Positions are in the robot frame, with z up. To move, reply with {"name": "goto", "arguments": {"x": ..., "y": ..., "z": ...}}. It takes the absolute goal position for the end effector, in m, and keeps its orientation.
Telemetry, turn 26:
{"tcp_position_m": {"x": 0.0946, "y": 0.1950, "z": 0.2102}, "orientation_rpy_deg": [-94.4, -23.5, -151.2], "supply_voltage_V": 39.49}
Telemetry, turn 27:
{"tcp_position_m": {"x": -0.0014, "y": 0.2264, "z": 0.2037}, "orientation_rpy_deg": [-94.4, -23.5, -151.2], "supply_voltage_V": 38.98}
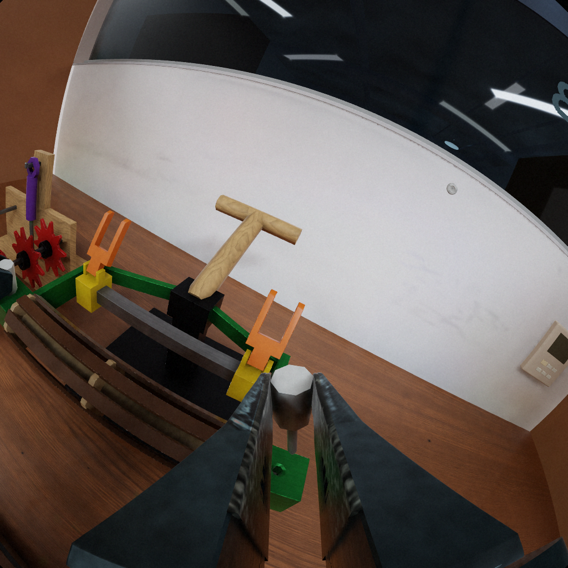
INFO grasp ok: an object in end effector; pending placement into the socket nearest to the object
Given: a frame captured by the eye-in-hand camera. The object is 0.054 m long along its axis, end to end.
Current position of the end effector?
{"x": -0.0014, "y": 0.2264, "z": 0.2037}
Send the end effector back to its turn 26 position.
{"name": "goto", "arguments": {"x": 0.0946, "y": 0.1950, "z": 0.2102}}
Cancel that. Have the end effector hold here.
{"name": "goto", "arguments": {"x": -0.0014, "y": 0.2264, "z": 0.2037}}
